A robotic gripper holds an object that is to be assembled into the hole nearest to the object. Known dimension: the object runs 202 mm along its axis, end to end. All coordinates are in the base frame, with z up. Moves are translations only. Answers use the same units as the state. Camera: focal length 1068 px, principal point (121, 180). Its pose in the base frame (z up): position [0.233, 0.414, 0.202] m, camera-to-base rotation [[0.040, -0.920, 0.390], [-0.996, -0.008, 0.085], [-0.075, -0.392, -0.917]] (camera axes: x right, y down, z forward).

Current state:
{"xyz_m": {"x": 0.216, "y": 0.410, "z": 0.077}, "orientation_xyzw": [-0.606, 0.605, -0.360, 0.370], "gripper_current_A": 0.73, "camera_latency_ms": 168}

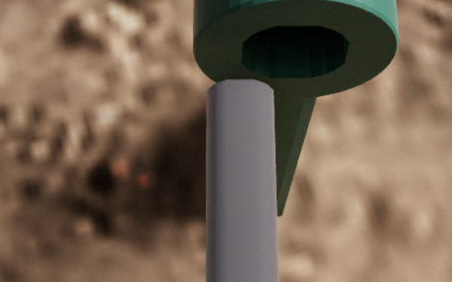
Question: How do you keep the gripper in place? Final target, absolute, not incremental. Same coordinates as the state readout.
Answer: {"x": 0.216, "y": 0.410, "z": 0.077}

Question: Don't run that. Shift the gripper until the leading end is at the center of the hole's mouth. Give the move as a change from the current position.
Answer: {"x": 0.008, "y": -0.008, "z": -0.001}
